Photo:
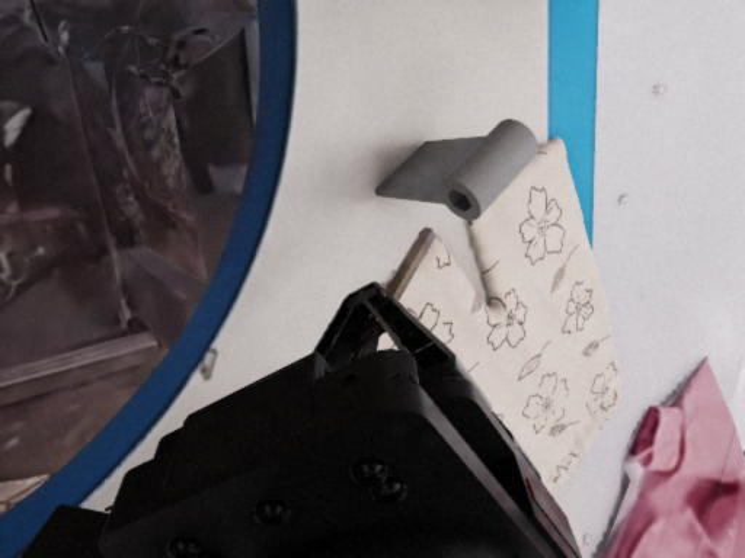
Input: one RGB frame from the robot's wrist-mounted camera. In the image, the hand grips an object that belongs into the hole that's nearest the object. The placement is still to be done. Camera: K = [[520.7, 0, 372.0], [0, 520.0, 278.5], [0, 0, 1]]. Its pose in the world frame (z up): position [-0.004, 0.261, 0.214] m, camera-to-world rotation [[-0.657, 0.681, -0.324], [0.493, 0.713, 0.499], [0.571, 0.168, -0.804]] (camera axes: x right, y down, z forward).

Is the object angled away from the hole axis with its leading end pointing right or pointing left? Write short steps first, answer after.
Leading end at [428, 231]
50 mm back along its center line: [370, 331]
If it were straight, that would be at [342, 322]
The difference has a component of 26.0 px right
At about 2.85 px/mm, that's 26.0 / 2.85 = 9.1 mm
Its tail end leans asin(9.1 / 50) = 10° that way, so its leading end points left
So: left
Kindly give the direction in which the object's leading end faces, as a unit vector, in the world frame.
[-0.96, -0.04, -0.28]
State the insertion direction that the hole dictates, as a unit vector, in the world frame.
[-1.00, 0.00, 0.00]
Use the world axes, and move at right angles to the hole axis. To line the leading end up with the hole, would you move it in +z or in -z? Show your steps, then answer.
Move right ≈ 0.1 mm, along [0.00, 0.84, 0.54]
Move away from the camera ≈ 1.7 mm, along [0.00, 0.54, -0.84]
z: 0.1 × 0.54 + 1.7 × -0.84 = -1.4 mm
So: -z
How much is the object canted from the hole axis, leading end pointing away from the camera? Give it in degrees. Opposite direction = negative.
13
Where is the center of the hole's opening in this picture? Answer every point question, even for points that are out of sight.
[459, 200]
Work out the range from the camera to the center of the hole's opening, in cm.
21.7 cm
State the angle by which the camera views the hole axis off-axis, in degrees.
58°
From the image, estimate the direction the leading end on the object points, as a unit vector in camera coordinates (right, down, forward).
[0.45, -0.73, 0.52]
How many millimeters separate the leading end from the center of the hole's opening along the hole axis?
20.5 mm
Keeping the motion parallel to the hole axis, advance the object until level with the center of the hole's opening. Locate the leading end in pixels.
[460, 198]
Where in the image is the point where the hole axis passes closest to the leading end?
[427, 233]
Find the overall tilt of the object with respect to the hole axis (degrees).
16°
